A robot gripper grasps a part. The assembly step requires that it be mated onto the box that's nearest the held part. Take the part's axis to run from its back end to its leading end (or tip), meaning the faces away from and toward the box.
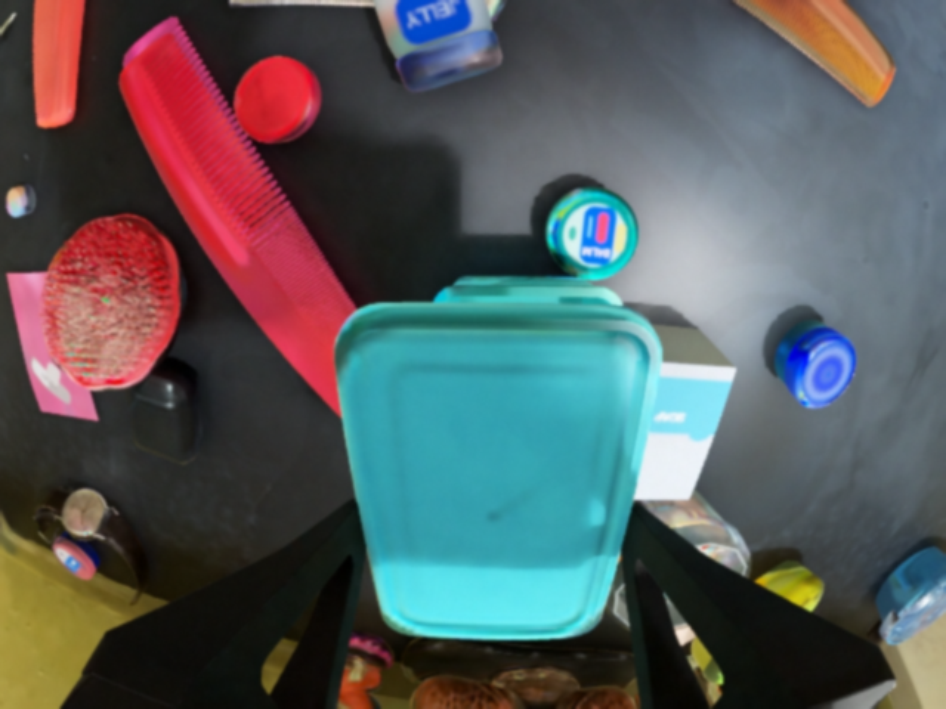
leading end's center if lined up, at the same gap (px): (537,548)
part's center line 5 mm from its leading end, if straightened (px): (494,520)
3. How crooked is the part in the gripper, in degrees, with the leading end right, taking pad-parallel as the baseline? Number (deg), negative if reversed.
-1
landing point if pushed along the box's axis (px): (493,384)
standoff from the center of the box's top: 65 mm
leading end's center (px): (494,507)
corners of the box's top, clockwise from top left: (428,285), (628,287), (593,520), (441,521)
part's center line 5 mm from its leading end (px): (494,520)
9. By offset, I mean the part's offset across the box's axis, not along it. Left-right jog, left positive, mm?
-11 mm
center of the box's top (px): (524,422)
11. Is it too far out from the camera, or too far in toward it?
Too far in toward the camera, 17 mm.
